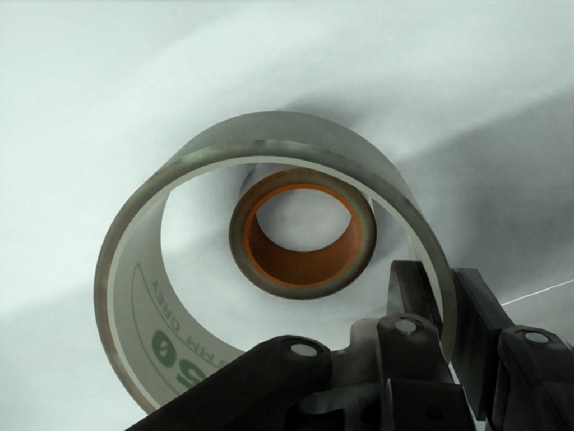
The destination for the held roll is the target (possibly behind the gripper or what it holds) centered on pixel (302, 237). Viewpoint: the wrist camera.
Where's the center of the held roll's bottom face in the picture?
(283, 250)
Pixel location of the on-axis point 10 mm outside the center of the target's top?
(301, 251)
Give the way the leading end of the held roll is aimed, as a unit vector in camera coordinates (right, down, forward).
[0.05, -0.29, 0.95]
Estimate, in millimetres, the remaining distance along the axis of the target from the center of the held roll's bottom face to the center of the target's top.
9.5 mm
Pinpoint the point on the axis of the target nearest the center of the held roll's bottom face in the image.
(301, 251)
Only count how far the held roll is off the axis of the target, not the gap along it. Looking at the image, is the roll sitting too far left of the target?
Yes
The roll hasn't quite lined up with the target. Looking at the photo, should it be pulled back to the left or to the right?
It should be pulled back to the right.
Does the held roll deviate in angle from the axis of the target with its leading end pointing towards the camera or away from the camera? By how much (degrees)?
Away, 6.6 degrees
